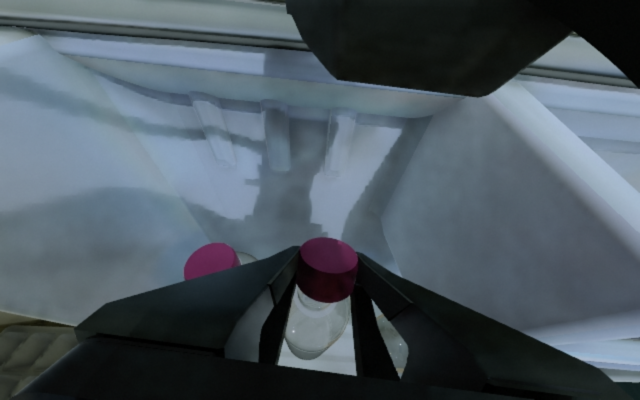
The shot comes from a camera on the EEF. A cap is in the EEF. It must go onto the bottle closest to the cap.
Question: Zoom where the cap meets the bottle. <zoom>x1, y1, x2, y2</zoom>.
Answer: <zoom>250, 230, 390, 370</zoom>
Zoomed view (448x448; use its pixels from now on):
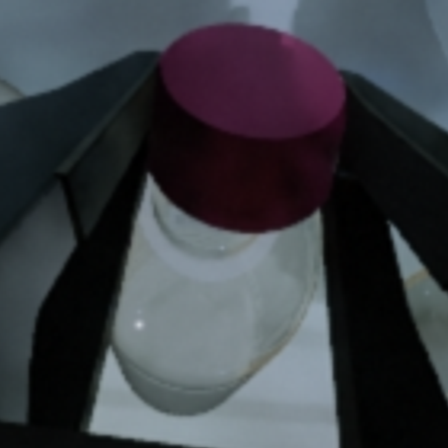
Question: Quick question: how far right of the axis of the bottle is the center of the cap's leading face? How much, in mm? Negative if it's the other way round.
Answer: 3.4
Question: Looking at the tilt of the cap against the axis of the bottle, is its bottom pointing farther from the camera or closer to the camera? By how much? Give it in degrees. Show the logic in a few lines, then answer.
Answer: Bottom at (239,154)
10 mm back along its center line: (247,104)
If it were straight, that would be at (245,129)
The difference has a component of 28.1 px farther from the camera
At about 6.22 px/mm, that's 28.1 / 6.22 = 4.5 mm
Its rear end leans asin(4.5 / 10) = 27° that way, so its bottom points closer to the camera
So: 27° closer
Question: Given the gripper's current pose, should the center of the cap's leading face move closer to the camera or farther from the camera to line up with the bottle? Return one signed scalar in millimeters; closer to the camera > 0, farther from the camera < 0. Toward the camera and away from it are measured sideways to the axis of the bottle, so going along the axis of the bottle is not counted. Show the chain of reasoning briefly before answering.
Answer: Bottom at (239,154), bottle at (214,179)
Gap along the axis ≈ 28.1 mm
Pushed straight on, it lands at (225,207)
Its miss has a component of 23.8 px closer to the camera
Scale that way ≈ 5.24 px/mm
Offset = 23.8 / 5.24 = 4.5 mm
So: -4.5
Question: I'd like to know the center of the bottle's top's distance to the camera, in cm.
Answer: 13.4 cm
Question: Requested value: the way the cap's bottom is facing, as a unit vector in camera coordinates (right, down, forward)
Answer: [-0.13, 0.93, 0.34]
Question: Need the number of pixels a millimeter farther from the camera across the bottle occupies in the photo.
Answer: 5.1
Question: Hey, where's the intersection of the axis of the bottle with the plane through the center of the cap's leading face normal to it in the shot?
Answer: (225,122)
